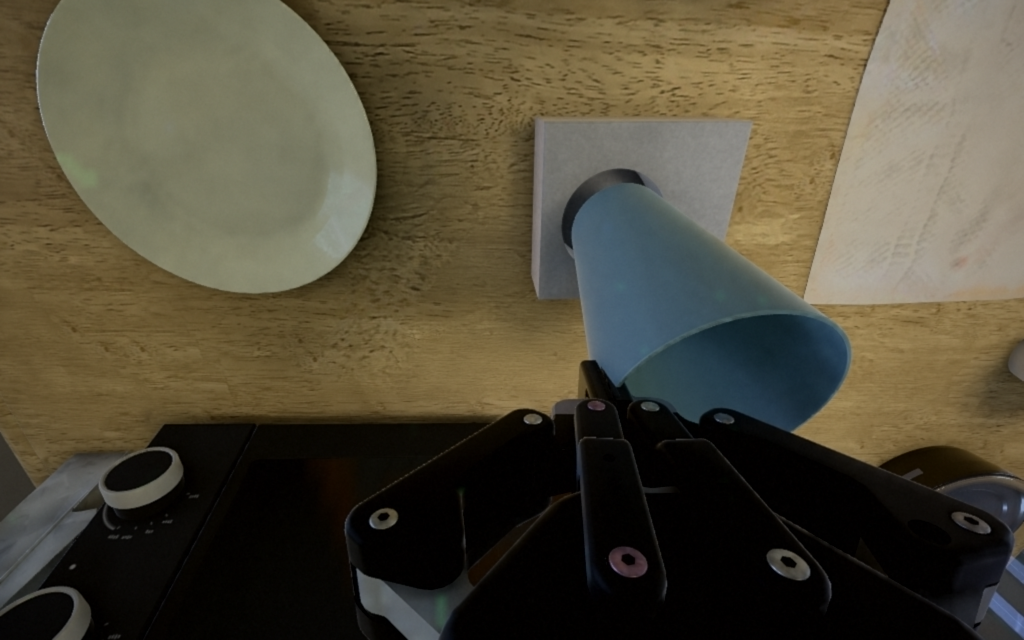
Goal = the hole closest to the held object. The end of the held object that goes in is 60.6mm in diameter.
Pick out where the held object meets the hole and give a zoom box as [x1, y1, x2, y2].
[410, 130, 830, 550]
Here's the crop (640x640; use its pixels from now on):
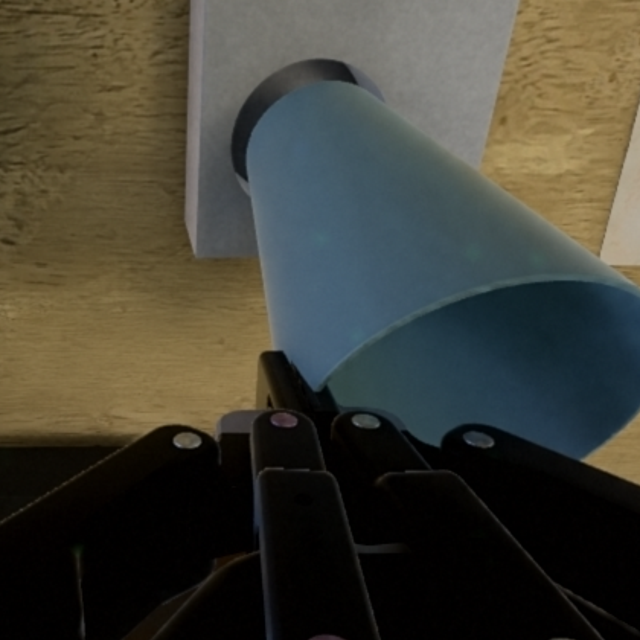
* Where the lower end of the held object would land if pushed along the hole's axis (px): (310, 141)
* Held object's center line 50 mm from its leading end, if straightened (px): (359, 191)
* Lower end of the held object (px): (314, 146)
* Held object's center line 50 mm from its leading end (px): (360, 224)
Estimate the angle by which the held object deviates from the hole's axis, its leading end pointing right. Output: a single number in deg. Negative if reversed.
-3
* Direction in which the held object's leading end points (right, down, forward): [-0.12, -0.66, 0.74]
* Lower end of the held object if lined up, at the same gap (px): (314, 146)
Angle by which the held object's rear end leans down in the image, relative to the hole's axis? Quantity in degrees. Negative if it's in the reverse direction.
14
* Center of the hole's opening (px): (310, 142)
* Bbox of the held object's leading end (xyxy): [246, 79, 383, 204]
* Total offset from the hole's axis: 0.2 mm
